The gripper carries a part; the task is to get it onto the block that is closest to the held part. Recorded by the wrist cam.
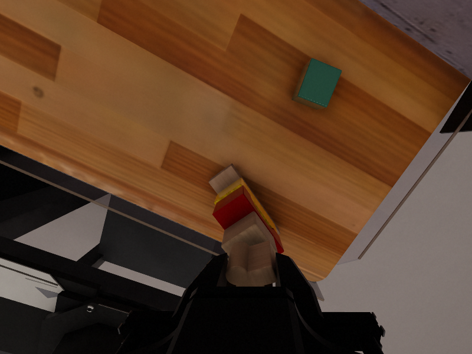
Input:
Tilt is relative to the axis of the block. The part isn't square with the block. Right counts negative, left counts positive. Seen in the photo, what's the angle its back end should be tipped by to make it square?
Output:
-3°
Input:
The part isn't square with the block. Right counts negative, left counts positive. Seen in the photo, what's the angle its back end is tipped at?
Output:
3°
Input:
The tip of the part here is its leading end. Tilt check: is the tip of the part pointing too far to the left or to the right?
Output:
right
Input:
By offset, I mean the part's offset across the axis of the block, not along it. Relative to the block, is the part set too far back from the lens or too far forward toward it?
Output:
Too far forward toward the lens, 2.3 mm.
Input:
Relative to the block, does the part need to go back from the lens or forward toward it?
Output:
Back from the lens, 2.3 mm.
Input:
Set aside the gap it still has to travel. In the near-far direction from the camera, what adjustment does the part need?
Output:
Move it farther from the camera.
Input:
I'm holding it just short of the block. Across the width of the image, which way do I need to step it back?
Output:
To the left.
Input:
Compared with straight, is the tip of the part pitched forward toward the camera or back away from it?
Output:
The tip is pitched forward toward the camera.
